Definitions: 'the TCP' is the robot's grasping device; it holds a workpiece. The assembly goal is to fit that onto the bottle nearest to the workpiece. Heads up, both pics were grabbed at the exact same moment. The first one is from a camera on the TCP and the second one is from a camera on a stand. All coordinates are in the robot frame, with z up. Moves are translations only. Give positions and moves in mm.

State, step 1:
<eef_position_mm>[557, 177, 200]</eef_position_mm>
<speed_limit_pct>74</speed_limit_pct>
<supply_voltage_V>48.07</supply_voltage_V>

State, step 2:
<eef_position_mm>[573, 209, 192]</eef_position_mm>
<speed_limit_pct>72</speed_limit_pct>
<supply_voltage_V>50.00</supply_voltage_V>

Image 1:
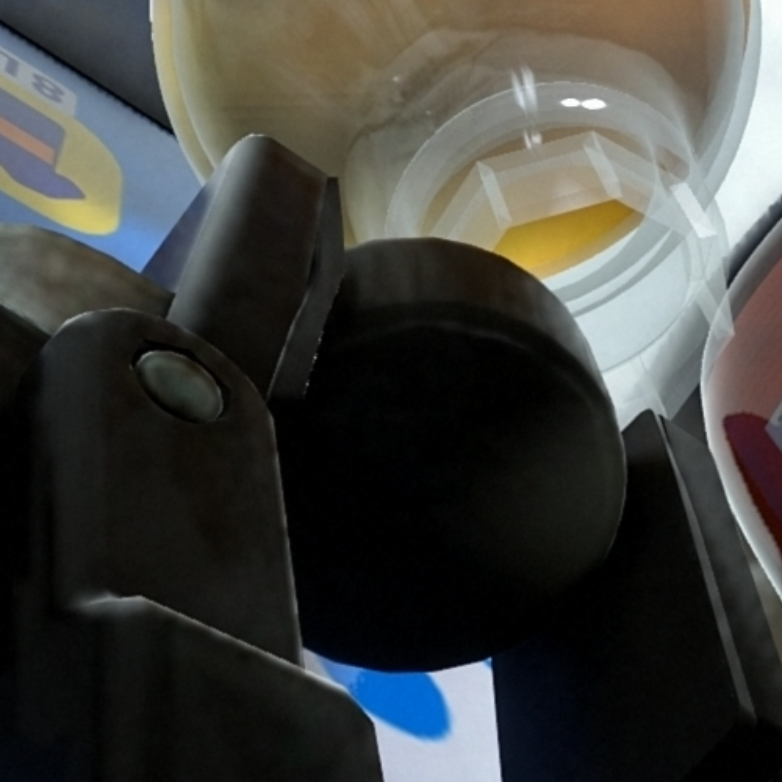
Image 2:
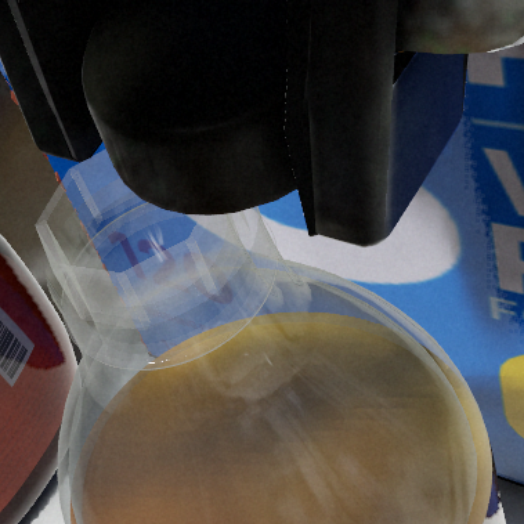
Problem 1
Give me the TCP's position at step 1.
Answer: [557, 177, 200]
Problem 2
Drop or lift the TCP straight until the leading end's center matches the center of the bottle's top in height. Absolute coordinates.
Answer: [573, 209, 188]
